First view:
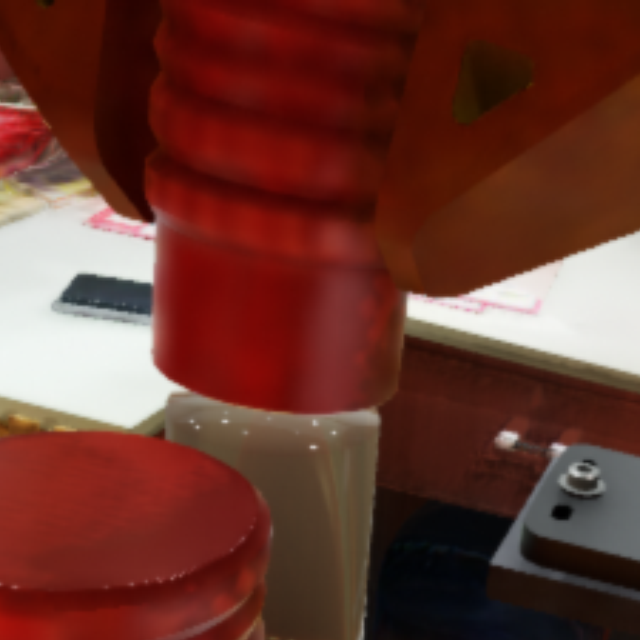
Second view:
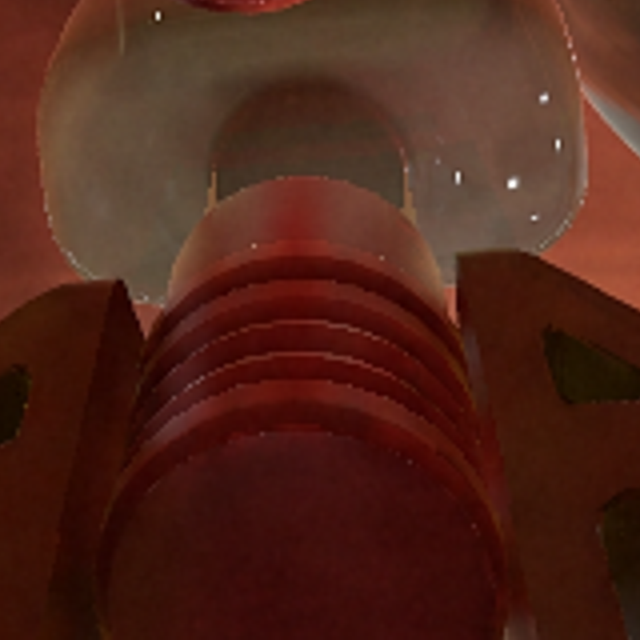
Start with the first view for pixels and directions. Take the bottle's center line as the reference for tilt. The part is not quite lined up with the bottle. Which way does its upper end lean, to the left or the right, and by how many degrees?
To the right, 2°
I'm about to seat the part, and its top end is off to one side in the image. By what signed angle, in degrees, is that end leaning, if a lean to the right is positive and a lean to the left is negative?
2°
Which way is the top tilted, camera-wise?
Away from the camera.
